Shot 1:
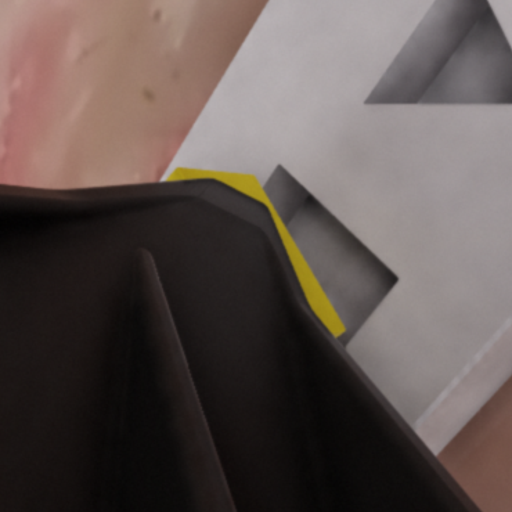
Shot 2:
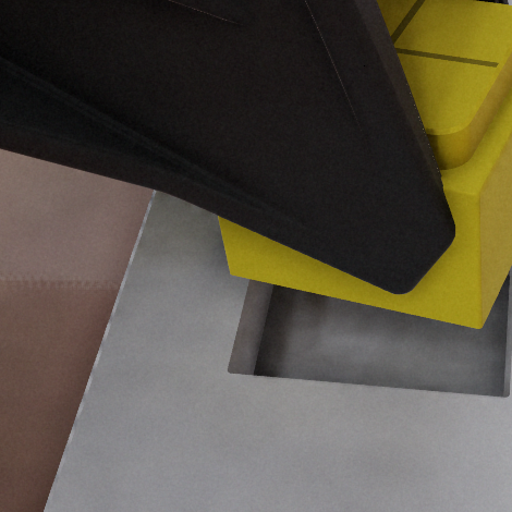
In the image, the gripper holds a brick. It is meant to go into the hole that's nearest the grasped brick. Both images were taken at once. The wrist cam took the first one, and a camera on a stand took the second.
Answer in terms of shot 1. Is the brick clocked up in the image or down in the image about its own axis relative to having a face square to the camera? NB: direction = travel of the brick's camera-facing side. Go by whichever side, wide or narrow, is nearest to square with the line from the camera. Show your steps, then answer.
Across its leading end, its midline runs from (204, 225) to (282, 377)
Square to the camera, that would run from (229, 210) to (251, 387)
So it's rolled about 27° up in the image
Answer: Up
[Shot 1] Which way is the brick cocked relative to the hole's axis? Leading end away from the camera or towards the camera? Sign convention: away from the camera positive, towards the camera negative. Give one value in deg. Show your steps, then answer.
If it were straight, the brick would be seen about 42° from end-on
It's seen about 42° from end-on
Its tail end leans 42 - 42 = 0°
Answer: 0
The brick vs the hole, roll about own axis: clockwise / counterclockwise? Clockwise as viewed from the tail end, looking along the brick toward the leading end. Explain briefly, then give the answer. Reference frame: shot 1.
Across its leading end, its midline runs from (204, 225) to (282, 377)
Matched to the hole, that would run from (193, 240) to (296, 362)
So it's rolled about 15° clockwise
Answer: Clockwise
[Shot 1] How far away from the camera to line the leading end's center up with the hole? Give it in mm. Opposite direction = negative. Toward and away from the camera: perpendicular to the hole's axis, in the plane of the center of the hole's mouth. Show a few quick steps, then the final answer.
Shot 1: leading end at (240, 295), hole at (281, 285)
Shot 2: leading end at (399, 219), hole at (382, 281)
Let g be the gap along the axis, d the offset away from shot 1's camera, and s the offset downward in shot 1
s ≈ 2.6 mm
In shot 1 it looks 7.3 mm out along the axis: 0.62 g + 0.79 d - 0.01 s = 7.3
In shot 2 it looks 2.2 mm across the axis (right is positive): 0.84 d - 0.54 s = 2.2
Solving: g = 6.3 mm, d = 4.3 mm
Answer: -4.3
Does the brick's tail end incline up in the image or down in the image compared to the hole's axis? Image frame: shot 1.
Down
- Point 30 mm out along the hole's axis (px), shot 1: (159, 272)
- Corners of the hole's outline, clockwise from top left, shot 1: (279, 163), (399, 278), (285, 422), (193, 290)
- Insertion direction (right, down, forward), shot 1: [0.71, 0.20, 0.67]
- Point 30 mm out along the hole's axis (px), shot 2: (383, 90)
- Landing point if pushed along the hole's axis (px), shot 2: (399, 255)
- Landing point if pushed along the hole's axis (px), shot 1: (263, 297)
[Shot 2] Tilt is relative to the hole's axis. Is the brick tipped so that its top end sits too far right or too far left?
left
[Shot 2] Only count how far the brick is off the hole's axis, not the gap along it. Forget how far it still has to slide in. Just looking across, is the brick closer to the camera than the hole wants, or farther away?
farther away
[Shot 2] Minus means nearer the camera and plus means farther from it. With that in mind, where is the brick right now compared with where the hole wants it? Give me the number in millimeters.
+4.5 mm
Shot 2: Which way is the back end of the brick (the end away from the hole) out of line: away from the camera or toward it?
Away from the camera
